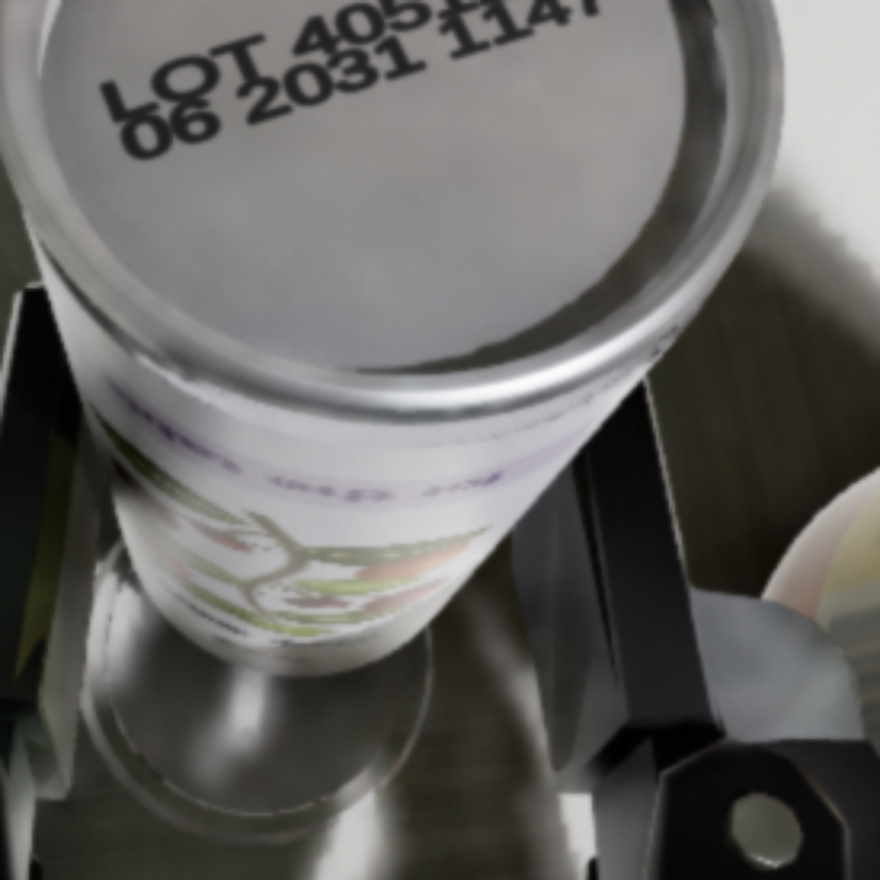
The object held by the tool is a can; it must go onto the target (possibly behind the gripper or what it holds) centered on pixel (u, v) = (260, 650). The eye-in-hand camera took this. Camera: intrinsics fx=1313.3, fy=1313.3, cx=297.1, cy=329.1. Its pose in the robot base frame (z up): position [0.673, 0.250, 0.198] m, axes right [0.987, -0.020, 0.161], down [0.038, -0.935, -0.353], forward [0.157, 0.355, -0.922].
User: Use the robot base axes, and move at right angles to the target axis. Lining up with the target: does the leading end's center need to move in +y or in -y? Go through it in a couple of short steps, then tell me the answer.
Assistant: Move right ≈ -3.9 mm, along [1.00, -0.02, 0.00]
Move down in the image ≈ 17.2 mm, along [-0.02, -1.00, 0.00]
y: -3.9 × -0.02 + 17.2 × -1.0 = -17.1 mm
Final answer: -y

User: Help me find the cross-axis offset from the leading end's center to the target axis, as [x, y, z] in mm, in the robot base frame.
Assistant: [-4.3, -17.1, 0.0]

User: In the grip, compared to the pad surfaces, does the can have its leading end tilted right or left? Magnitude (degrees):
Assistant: 0°

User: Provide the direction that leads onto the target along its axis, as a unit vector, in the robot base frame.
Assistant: [0.00, 0.00, -1.00]

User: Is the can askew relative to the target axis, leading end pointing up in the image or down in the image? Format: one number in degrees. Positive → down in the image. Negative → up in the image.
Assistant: 1

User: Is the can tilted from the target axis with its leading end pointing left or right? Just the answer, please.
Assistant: right

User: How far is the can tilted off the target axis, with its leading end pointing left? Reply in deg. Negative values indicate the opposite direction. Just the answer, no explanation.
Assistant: -6

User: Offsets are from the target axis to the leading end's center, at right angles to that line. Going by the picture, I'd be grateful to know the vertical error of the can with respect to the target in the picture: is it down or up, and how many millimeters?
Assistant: Up, 17.2 mm

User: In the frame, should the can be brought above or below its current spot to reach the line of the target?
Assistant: Below
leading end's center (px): (299, 494)
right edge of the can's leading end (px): (475, 496)
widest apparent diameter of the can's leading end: 355 px
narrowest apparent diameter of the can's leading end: 343 px
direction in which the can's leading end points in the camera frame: [-0.05, 0.37, 0.93]

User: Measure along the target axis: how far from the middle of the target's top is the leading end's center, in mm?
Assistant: Can't tell exactly from nearly end-on: probably 0 to 11 mm. A side view would help.
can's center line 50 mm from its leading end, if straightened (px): (401, 344)
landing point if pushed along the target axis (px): (295, 500)
